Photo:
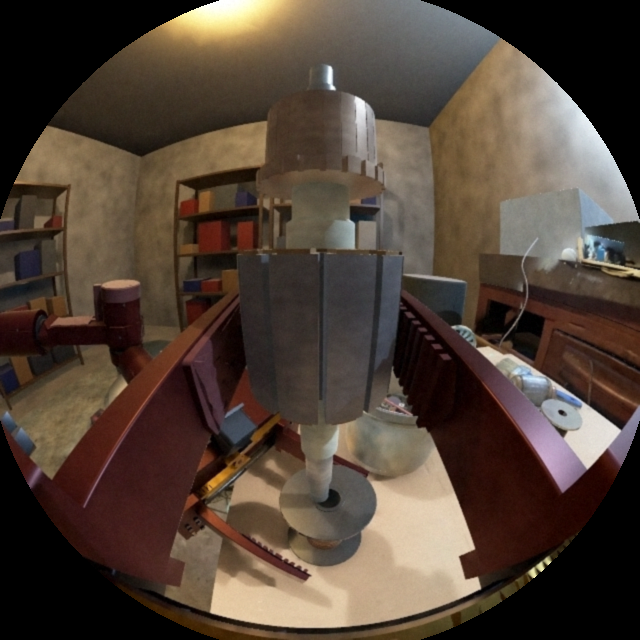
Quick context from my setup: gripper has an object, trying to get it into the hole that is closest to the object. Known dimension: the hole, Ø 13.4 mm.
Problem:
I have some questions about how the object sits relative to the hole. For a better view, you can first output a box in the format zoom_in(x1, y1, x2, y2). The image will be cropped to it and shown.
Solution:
zoom_in(280, 470, 380, 570)
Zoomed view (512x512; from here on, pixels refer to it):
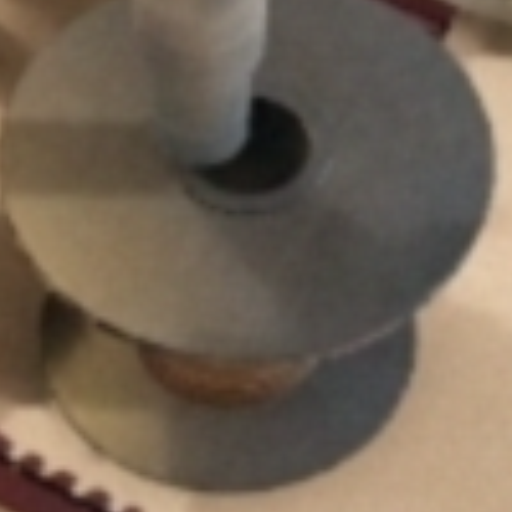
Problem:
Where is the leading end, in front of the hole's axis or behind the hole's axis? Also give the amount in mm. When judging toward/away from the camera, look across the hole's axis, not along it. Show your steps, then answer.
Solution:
Leading end at [199, 131], hole at [247, 143]
Gap along the axis ≈ 5.6 mm
Pushed straight in, it lands at [199, 155]
Its miss has a component of 14.0 px toward the viewer
Scale that way ≈ 7.14 px/mm
Offset = 14.0 / 7.14 = 2.0 mm
=> in front, 2.0 mm
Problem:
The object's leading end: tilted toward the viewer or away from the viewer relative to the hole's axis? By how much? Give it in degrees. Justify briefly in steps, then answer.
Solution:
If it were straight, the object would be seen about 31° from end-on
It's seen about 28° from end-on
Its top leans 31 - 28 = 3° toward the viewer, so its leading end points away from the viewer
=> away, 3°
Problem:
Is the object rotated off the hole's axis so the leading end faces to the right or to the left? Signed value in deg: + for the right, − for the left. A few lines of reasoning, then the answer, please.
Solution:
Leading end at [199, 131]
20 mm back along its center line: [200, 38]
If it were straight, that would be at [203, 30]
The difference has a component of 2.0 px to the left
At about 10.58 px/mm, that's 2.0 / 10.58 = 0.2 mm
Its top leans asin(0.2 / 20) = 1° that way, so its leading end points to the right
=> 1
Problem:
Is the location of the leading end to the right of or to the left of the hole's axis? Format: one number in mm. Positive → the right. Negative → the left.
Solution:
-5.2
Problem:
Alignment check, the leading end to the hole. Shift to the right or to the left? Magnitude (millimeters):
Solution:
right, 5.2 mm
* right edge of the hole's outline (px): [310, 145]
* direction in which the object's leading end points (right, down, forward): [-0.01, 0.95, 0.31]
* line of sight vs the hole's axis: 31°
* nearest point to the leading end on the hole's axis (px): [249, 119]
